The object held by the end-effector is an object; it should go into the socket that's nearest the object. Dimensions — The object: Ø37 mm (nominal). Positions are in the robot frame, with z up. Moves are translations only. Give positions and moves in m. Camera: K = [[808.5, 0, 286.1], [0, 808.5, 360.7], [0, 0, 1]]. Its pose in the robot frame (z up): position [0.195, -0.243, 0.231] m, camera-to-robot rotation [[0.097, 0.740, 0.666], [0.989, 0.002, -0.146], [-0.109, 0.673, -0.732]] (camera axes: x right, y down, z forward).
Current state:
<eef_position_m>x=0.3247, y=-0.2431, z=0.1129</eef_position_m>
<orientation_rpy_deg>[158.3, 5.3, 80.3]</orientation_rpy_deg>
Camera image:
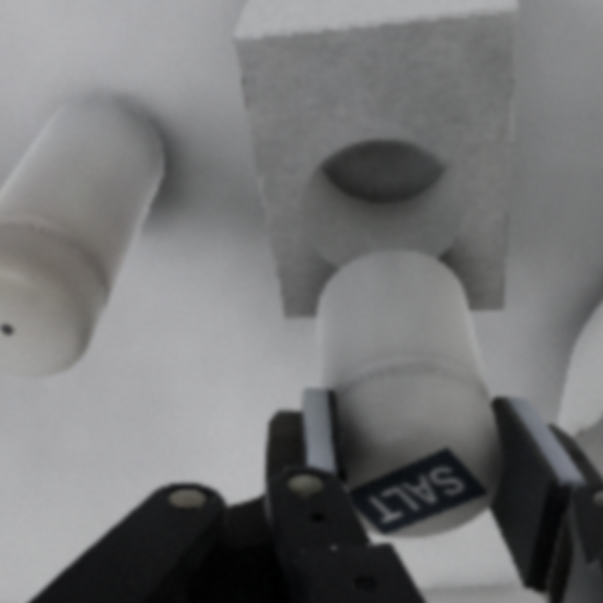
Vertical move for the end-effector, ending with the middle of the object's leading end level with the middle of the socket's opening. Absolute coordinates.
x=0.3247, y=-0.2431, z=0.1067
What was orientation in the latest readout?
[158.3, 5.3, 80.3]
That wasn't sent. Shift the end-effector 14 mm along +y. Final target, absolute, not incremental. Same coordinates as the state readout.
x=0.3247, y=-0.2291, z=0.1129
